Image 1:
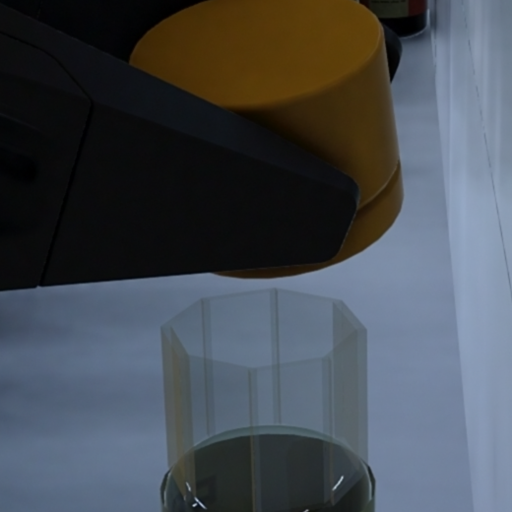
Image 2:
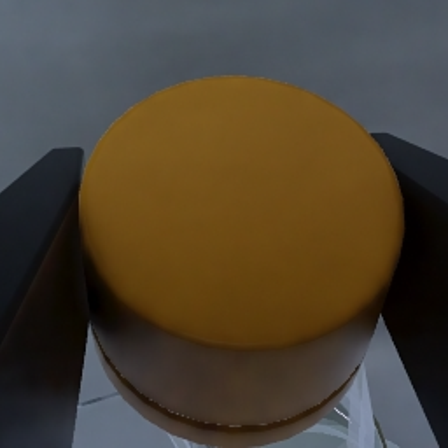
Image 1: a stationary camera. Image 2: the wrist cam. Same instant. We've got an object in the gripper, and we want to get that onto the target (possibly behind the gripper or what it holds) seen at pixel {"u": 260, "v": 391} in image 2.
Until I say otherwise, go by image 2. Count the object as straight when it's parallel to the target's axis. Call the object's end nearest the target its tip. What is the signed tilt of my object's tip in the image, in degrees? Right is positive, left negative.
-12°
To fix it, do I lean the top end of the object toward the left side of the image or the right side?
Left side
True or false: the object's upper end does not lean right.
false
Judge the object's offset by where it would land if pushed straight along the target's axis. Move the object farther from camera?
No
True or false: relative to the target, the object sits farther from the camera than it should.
True
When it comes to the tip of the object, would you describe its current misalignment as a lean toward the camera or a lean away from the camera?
Away
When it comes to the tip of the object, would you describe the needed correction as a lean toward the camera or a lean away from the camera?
Toward
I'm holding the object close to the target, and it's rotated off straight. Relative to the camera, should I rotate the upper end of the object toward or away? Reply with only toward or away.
away
